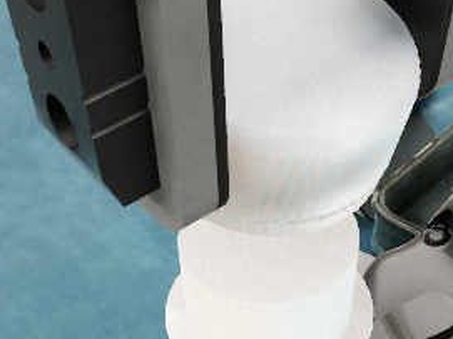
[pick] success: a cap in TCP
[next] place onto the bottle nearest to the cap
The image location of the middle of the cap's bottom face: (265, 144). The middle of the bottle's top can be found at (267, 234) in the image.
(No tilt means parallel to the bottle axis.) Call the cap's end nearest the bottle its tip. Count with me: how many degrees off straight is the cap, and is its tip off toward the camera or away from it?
8 degrees, away from the camera.
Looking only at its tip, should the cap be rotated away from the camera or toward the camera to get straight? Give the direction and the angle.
Toward the camera, 8°
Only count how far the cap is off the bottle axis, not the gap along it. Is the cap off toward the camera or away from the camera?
away from the camera
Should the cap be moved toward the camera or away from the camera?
toward the camera
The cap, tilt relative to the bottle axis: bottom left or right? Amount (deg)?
Left, 8 deg
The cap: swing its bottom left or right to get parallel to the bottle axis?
Right
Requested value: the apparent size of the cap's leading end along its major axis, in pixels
235 px
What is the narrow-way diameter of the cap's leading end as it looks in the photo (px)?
174 px
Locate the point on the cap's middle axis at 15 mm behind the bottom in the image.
(282, 57)
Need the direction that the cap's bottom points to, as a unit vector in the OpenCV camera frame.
[-0.02, 0.49, 0.87]
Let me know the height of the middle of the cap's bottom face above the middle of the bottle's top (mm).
8.6 mm
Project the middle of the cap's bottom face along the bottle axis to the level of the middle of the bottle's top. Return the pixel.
(265, 191)
